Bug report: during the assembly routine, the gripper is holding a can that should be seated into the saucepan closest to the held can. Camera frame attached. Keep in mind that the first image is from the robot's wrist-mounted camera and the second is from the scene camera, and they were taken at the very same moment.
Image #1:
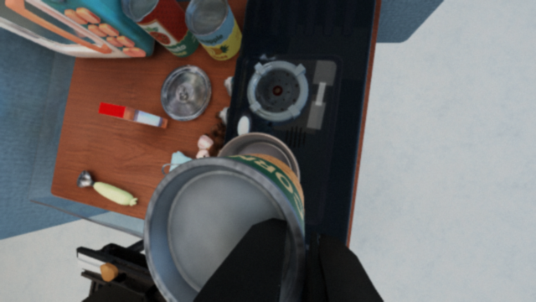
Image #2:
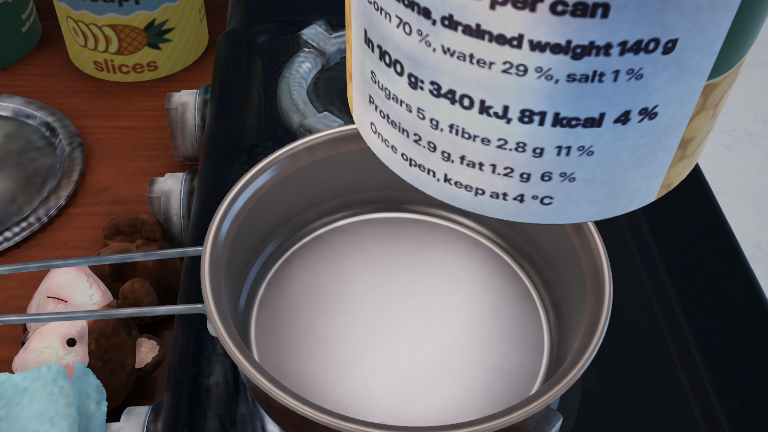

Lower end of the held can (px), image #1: (256, 199)
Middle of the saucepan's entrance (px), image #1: (254, 177)
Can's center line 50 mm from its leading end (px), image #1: (221, 239)
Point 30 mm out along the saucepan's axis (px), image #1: (245, 181)
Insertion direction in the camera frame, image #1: [0.18, 0.05, 0.98]
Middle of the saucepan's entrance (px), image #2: (408, 254)
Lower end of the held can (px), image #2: (525, 88)
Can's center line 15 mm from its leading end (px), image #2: (538, 21)
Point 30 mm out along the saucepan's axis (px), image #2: (417, 161)
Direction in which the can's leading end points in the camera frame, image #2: [-0.01, 0.63, 0.78]
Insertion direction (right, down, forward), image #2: [-0.04, 0.69, 0.72]
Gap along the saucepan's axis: 53.6 mm
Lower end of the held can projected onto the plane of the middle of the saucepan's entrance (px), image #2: (485, 272)
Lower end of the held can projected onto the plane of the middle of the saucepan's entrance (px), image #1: (269, 186)
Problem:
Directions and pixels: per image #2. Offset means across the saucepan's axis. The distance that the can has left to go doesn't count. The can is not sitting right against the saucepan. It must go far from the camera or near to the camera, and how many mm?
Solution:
Far from the camera, by 1.8 mm.
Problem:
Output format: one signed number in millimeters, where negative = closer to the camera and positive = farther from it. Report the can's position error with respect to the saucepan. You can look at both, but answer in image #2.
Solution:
-1.8
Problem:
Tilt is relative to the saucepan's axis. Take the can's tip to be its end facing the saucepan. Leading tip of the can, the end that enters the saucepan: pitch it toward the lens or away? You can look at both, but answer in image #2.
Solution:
Toward the lens
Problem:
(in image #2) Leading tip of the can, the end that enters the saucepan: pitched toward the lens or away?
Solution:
Away
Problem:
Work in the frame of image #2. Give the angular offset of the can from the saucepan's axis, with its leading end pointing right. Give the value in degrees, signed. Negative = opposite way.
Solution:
1
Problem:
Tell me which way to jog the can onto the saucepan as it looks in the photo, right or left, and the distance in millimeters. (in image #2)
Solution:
Left, 18.6 millimeters
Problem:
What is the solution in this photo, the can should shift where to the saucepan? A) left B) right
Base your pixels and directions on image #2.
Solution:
A
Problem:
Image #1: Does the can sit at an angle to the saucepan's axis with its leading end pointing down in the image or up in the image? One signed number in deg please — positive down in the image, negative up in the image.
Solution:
-4
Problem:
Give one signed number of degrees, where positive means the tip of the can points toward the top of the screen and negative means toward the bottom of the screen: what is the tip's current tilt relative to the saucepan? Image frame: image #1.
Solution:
4
